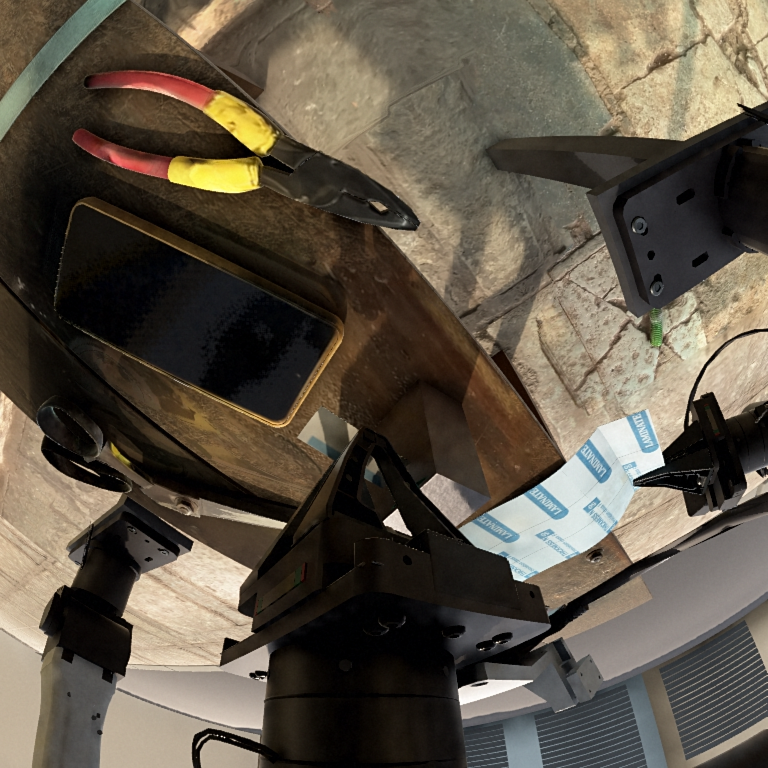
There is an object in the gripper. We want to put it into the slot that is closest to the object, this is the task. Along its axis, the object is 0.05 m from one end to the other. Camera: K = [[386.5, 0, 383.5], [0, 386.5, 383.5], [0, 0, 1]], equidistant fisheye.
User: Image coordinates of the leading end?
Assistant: x=396, y=475
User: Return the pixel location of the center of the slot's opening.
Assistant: x=408, y=491
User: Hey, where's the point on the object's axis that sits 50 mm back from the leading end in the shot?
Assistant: x=309, y=421
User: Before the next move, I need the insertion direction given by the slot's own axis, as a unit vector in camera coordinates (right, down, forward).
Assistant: [0.82, 0.47, 0.33]
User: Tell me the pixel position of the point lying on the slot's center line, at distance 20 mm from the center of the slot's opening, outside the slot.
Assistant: x=371, y=475
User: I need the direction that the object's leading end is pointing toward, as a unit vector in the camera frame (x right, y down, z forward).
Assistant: [0.80, 0.55, 0.24]
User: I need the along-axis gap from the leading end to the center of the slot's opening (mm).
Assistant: 1.0 mm
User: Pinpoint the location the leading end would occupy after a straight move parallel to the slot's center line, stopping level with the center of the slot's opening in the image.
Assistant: x=398, y=475
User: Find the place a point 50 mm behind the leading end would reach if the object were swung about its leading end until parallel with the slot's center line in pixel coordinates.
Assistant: x=305, y=431
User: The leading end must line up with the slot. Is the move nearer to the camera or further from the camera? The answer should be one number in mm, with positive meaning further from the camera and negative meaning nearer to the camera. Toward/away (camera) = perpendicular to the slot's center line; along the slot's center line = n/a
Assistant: -15.4
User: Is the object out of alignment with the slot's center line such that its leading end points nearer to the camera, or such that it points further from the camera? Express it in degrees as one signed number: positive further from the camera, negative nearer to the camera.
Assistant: -4.7
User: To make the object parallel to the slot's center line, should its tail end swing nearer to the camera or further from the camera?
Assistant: Nearer
